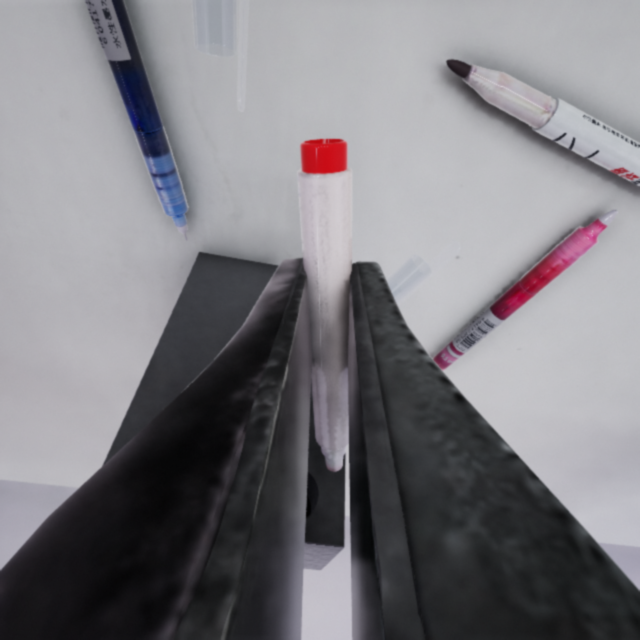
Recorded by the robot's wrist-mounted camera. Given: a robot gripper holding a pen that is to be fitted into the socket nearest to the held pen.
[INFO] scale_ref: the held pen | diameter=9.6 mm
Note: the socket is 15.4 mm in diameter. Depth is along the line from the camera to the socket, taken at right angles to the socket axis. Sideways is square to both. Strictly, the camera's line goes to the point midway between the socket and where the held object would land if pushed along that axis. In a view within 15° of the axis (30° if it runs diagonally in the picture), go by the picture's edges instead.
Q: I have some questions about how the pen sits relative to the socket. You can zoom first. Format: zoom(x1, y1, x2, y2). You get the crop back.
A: zoom(250, 370, 440, 560)
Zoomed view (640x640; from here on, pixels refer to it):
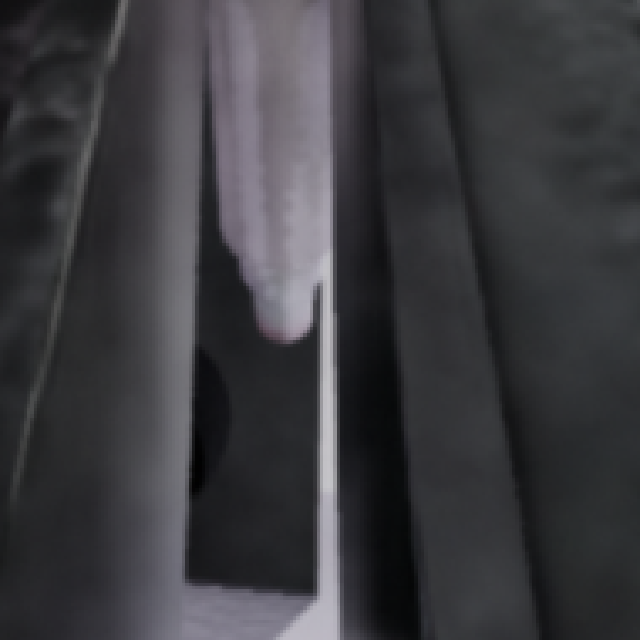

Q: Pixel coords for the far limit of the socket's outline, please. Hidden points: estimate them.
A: (182, 334)

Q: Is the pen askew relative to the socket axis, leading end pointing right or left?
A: right

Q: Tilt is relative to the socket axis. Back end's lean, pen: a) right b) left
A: b

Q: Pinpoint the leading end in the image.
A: (284, 326)

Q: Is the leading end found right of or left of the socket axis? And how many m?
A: right, 0.0077 m

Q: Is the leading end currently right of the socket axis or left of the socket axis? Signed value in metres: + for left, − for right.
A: -0.0077

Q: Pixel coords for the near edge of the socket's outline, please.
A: (102, 500)

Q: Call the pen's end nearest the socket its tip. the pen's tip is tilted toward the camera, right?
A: yes

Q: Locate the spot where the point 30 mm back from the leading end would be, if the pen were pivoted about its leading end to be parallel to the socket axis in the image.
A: (374, 159)

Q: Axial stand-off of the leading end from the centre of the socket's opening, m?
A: 0.0114 m

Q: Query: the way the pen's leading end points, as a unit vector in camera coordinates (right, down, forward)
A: [0.04, 0.85, 0.52]

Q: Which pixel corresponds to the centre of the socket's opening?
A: (144, 413)

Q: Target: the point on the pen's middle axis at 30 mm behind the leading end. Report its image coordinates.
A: (275, 55)

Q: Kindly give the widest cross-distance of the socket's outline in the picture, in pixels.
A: 187 px

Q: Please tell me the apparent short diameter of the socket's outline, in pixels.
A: 175 px

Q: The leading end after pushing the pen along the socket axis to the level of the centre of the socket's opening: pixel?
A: (258, 373)

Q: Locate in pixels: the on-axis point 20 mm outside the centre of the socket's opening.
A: (175, 329)

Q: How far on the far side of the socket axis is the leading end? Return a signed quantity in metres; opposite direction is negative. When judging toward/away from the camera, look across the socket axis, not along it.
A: 0.0079

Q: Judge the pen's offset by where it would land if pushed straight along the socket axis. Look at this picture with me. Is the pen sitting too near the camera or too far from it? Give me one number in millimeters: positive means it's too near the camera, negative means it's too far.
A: -7.9 mm
